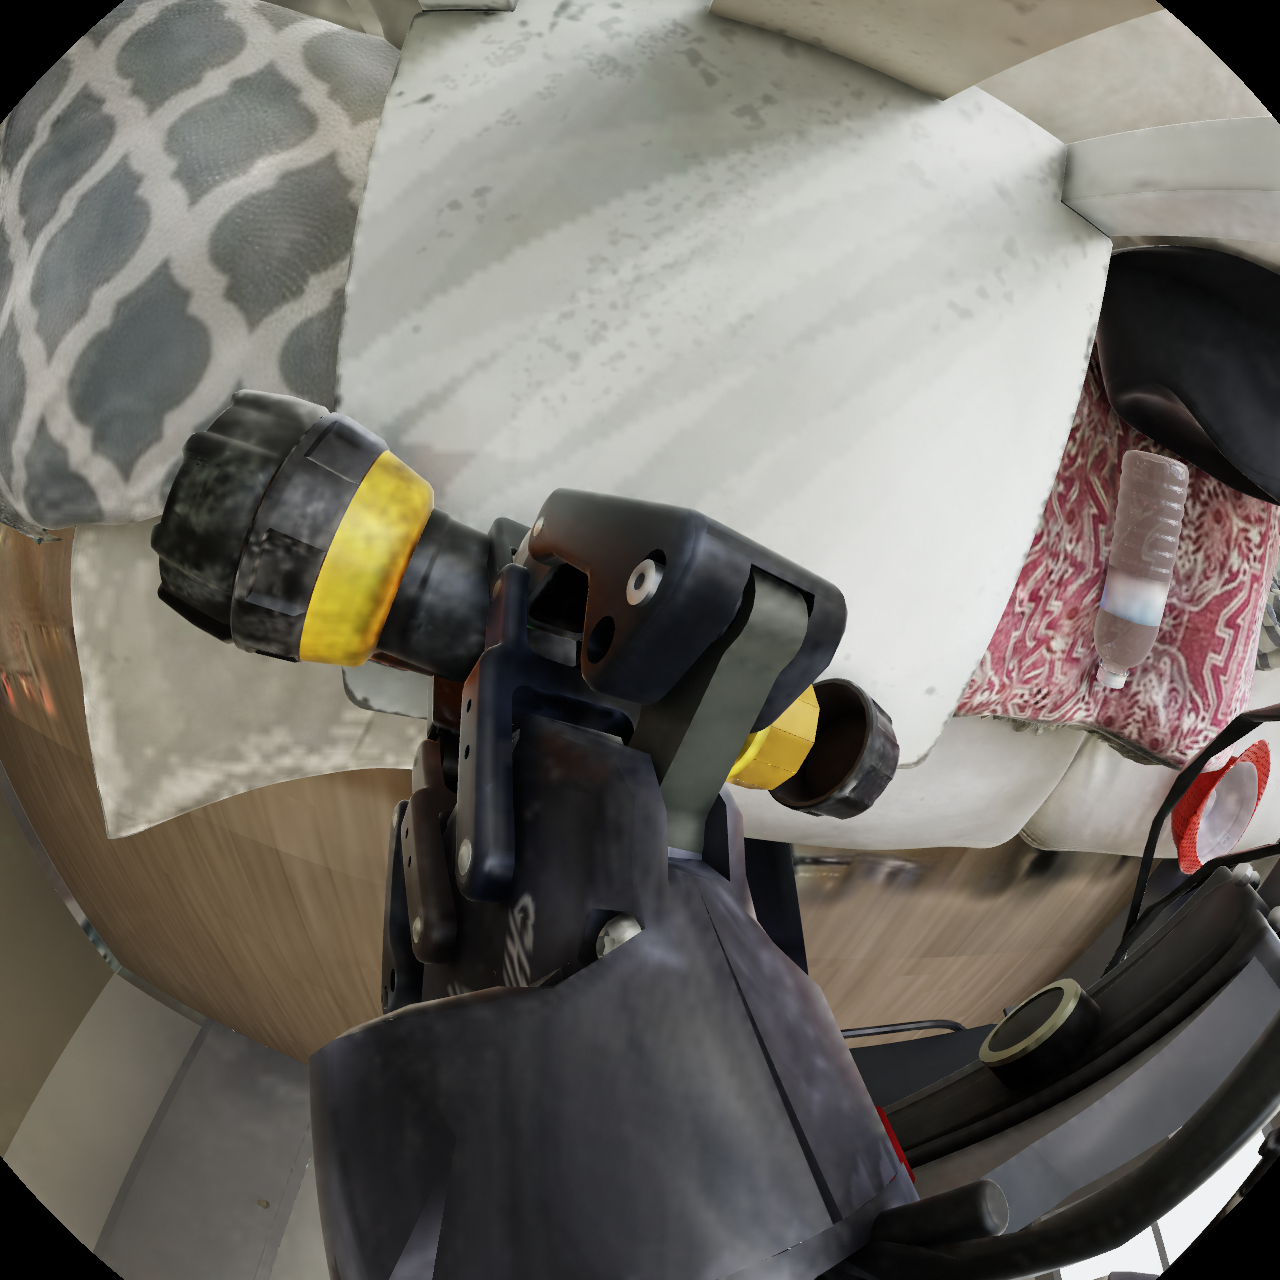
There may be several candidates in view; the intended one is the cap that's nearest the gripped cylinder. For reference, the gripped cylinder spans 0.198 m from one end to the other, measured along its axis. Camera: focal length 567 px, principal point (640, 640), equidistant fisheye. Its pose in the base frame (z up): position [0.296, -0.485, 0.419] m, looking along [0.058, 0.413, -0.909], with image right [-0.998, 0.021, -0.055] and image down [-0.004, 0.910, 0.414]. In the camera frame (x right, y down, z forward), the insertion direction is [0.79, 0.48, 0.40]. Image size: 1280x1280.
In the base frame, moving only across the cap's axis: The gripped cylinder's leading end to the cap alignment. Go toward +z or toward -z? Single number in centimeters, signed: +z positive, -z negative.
0.5
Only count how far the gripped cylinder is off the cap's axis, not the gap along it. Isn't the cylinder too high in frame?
No
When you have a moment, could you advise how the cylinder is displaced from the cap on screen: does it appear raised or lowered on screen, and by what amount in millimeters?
Lowered, 4 mm
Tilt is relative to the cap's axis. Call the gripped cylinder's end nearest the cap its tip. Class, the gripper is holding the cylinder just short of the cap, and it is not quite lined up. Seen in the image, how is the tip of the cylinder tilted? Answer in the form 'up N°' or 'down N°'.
up 7.1°
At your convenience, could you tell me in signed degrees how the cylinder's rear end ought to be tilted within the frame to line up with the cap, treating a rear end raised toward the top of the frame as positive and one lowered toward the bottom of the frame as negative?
+7.1°
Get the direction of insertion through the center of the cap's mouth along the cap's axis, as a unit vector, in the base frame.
[-0.76, 0.61, -0.21]
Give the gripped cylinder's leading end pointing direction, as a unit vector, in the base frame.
[-0.81, 0.52, -0.27]
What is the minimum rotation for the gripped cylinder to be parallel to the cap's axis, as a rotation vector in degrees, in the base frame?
[3, 2, -6]
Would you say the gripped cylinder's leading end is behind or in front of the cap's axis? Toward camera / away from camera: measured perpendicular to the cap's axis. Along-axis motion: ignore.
behind
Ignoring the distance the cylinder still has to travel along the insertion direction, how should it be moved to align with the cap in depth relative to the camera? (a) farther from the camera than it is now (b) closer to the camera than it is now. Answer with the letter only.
b
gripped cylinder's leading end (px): (772, 729)
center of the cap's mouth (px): (813, 740)
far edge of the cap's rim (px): (778, 720)
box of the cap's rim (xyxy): [766, 683, 865, 802]
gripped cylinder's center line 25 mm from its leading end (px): (719, 709)
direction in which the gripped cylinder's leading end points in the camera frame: [0.84, 0.36, 0.41]
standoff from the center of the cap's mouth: 1.4 cm
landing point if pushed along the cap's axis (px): (795, 743)
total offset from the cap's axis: 0.9 cm
